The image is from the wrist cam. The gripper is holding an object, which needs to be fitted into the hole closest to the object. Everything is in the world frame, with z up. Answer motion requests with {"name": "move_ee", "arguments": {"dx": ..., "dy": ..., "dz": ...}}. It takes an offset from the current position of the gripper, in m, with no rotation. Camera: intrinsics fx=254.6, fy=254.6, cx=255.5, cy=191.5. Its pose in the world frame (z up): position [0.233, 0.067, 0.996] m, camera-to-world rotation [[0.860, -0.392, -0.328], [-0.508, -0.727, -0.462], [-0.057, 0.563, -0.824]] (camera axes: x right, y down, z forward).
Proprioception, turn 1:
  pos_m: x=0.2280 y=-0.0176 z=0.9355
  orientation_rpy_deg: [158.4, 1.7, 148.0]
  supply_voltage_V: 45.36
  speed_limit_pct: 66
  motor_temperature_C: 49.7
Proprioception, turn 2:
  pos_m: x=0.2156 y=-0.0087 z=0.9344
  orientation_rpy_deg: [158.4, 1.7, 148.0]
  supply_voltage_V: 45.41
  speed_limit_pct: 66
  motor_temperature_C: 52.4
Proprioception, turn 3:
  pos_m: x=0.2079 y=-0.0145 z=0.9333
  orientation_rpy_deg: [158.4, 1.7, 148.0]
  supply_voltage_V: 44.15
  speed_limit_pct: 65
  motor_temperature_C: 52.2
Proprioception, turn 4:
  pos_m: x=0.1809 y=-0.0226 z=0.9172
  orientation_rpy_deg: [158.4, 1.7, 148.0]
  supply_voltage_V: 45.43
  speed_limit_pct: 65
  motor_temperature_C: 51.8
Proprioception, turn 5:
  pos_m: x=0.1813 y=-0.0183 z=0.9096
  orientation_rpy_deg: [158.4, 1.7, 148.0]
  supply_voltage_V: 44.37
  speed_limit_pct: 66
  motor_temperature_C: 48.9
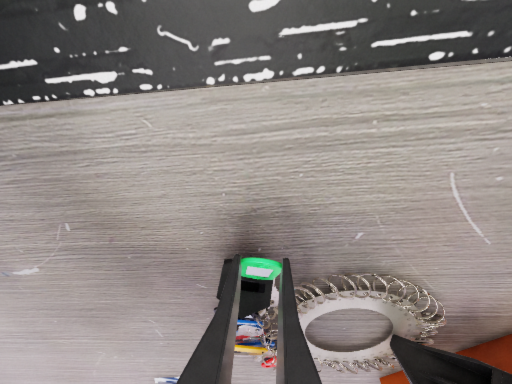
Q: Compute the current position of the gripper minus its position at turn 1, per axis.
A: x=-0.0467 y=-0.0007 z=-0.0259

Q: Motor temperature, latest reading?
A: 48.9 C

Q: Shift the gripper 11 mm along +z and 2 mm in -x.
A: {"name": "move_ee", "arguments": {"dx": -0.0020, "dy": 0.0000, "dz": 0.0110}}
